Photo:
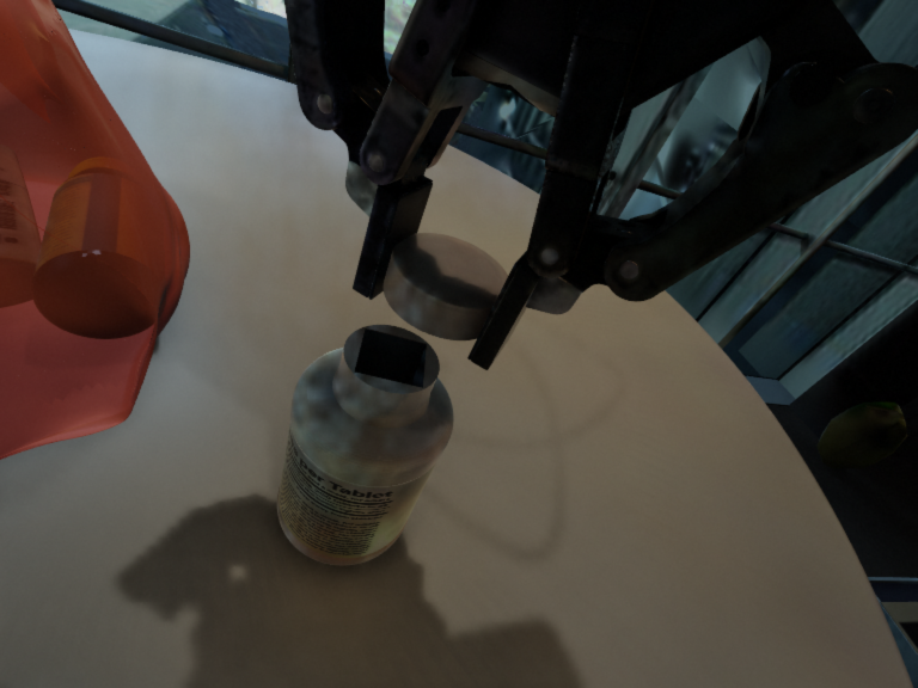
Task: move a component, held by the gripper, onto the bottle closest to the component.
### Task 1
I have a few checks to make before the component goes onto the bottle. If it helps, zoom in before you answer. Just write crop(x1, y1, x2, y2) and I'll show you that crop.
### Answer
crop(260, 190, 520, 450)
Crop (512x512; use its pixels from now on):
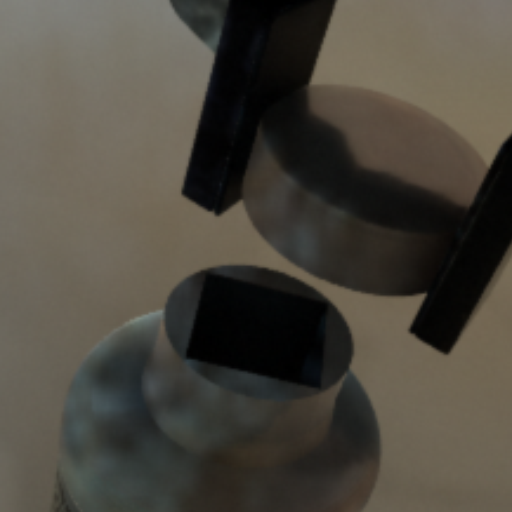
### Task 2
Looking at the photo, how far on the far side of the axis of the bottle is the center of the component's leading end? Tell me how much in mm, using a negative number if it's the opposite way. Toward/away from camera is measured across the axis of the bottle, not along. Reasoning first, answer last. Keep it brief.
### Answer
Lower end at (358, 214), bottle at (261, 328)
Gap along the axis ≈ 15.0 mm
Pushed straight on, it lands at (332, 280)
Its miss has a component of 68.1 px further from the camera
Scale that way ≈ 3.76 px/mm
Offset = 68.1 / 3.76 = 18.1 mm
So: 18.1
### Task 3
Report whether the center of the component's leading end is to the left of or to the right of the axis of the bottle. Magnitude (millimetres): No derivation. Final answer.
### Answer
8.5 mm right
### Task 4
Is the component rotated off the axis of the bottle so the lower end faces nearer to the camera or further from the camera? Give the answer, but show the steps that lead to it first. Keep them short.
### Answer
Lower end at (358, 214)
10 mm back along its center line: (376, 166)
If it were straight, that would be at (376, 165)
The difference has a component of 1.0 px nearer to the camera
At about 3.11 px/mm, that's 1.0 / 3.11 = 0.3 mm
Its top leans asin(0.3 / 10) = 2° that way, so its lower end points further from the camera
So: Further
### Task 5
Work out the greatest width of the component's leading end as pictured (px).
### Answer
235
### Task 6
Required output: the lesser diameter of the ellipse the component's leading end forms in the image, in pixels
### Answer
135
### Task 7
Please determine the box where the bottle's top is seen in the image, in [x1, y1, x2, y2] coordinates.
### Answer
[163, 264, 352, 400]
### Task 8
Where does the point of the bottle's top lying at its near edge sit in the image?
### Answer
(235, 394)
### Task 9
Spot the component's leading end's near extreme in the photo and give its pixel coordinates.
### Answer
(335, 285)
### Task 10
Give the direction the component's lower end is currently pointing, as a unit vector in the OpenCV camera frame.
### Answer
[-0.33, 0.70, 0.63]
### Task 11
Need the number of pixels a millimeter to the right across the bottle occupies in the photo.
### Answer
6.3
